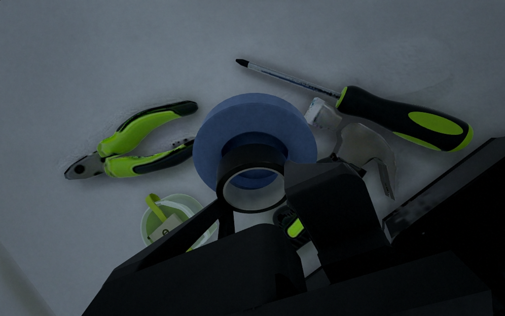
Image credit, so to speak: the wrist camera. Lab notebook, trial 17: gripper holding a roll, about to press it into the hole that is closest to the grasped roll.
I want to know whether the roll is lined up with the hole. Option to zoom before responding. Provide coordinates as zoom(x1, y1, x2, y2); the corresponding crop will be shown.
zoom(180, 70, 330, 220)
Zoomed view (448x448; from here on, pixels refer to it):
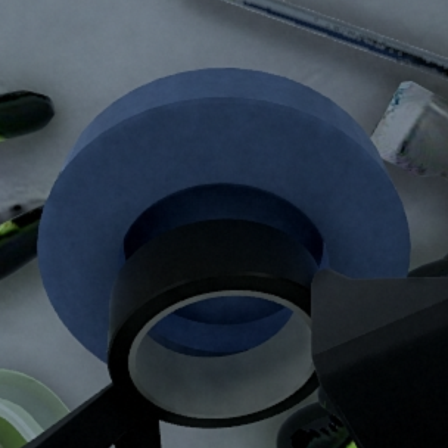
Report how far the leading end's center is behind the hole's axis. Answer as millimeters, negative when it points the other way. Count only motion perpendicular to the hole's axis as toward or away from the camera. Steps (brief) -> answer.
Leading end at (217, 303), hole at (223, 276)
Gap along the axis ≈ 6.1 mm
Pushed straight in, it lands at (217, 287)
Its miss has a component of 11.2 px away from the viewer
Scale that way ≈ 3.19 px/mm
Offset = 11.2 / 3.19 = 3.5 mm
So: 3.5
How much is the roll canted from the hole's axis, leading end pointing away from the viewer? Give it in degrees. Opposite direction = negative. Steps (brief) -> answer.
If it were straight, the roll would be seen about 40° from end-on
It's seen about 45° from end-on
Its tail end leans 45 - 40 = 5° away from the viewer, so its leading end points toward the viewer
So: -5
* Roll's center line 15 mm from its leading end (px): (224, 350)
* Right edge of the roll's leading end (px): (321, 296)
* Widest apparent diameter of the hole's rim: 212 px
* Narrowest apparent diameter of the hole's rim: 168 px
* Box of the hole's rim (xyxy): [117, 183, 328, 351]
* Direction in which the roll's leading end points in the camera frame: [-0.10, -0.65, 0.76]
